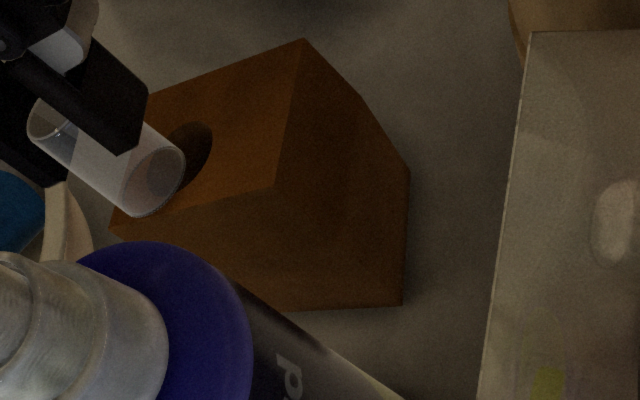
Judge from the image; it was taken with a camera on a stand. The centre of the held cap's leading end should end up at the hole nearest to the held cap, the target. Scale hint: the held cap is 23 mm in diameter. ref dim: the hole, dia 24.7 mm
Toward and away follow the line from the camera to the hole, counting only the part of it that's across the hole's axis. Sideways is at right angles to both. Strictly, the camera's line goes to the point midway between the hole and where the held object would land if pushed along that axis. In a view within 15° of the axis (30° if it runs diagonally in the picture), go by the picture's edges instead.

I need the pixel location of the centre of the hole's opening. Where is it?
(178, 158)
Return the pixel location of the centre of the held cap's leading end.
(153, 181)
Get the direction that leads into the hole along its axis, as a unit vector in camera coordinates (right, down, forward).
[0.58, 0.49, 0.66]
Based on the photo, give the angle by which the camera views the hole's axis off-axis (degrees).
58
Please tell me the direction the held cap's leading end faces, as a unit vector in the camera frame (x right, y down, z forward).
[0.55, 0.50, 0.67]
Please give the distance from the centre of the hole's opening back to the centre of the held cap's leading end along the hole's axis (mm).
2.2
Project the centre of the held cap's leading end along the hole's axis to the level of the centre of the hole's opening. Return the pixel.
(159, 185)
